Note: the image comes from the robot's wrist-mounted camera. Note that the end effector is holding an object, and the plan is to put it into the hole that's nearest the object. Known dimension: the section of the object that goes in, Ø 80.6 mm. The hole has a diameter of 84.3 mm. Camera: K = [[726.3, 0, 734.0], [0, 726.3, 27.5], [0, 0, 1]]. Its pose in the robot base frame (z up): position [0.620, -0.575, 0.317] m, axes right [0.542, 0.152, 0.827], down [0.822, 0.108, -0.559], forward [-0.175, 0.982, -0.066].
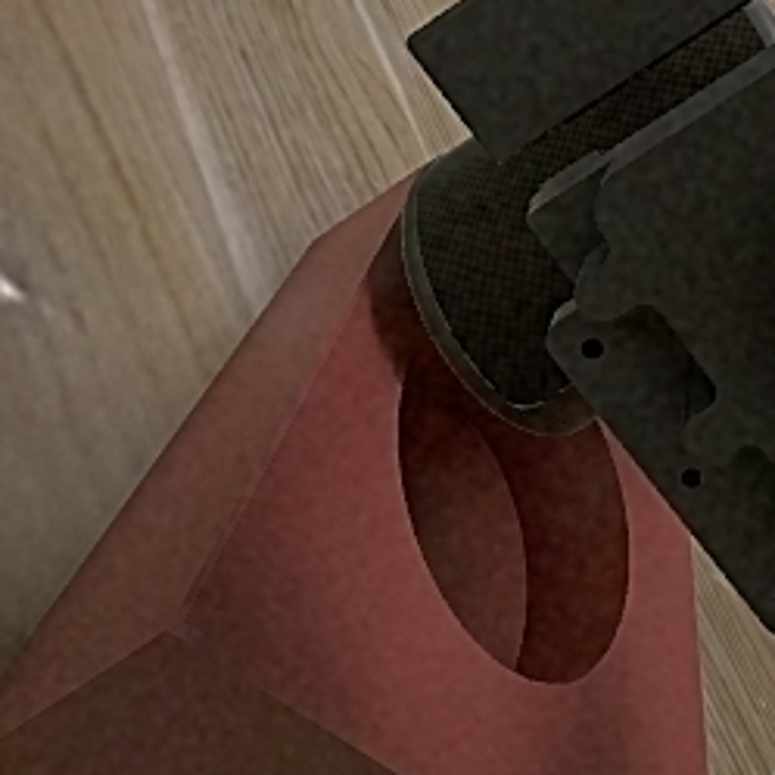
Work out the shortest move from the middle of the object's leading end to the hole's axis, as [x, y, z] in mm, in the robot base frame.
[40.2, -11.9, 0.0]
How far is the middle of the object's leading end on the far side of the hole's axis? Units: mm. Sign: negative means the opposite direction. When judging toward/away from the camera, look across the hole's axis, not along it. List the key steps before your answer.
Leading end at [504, 291], hole at [528, 469]
Gap along the axis ≈ 10.1 mm
Pushed straight in, it lands at [474, 310]
Its miss has a component of 22.0 px away from the camera
Scale that way ≈ 2.29 px/mm
Offset = 22.0 / 2.29 = 9.6 mm
Answer: 9.6
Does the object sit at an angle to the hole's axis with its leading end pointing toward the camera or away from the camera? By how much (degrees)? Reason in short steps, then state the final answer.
Leading end at [504, 291]
10 mm back along its center line: [534, 271]
If it were straight, that would be at [534, 271]
The difference has a component of 0.2 px away from the camera
At about 1.78 px/mm, that's 0.2 / 1.78 = 0.1 mm
Its back end leans asin(0.1 / 10) = 1° that way, so its leading end points toward the camera
Answer: 1° toward
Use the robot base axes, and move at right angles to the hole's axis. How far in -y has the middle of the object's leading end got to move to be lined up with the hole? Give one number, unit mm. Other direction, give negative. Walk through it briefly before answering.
Move down in the image ≈ 40.8 mm, along [1.00, -0.06, 0.00]
Move away from the camera ≈ -9.6 mm, along [0.06, 1.00, 0.00]
y: 40.8 × -0.06 + -9.6 × 1.0 = -12.0 mm
Answer: 12.0
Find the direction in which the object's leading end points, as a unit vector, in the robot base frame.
[-0.01, -0.01, -1.00]
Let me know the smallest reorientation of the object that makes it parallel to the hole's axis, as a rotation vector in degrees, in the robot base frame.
[1, -1, 0]
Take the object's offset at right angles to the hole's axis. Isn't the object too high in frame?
Yes
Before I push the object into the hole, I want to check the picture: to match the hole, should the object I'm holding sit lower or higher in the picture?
lower
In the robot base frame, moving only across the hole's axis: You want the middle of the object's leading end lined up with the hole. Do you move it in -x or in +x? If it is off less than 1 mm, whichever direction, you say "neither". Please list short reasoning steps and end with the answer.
Move down in the image ≈ 40.8 mm, along [1.00, -0.06, 0.00]
Move away from the camera ≈ -9.6 mm, along [0.06, 1.00, 0.00]
x: 40.8 × 1.0 + -9.6 × 0.06 = 40.2 mm
Answer: +x
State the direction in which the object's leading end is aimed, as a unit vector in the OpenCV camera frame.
[-0.83, 0.55, 0.06]
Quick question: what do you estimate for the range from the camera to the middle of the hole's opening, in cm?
21.5 cm
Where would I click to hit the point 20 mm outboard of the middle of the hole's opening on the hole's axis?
[594, 427]
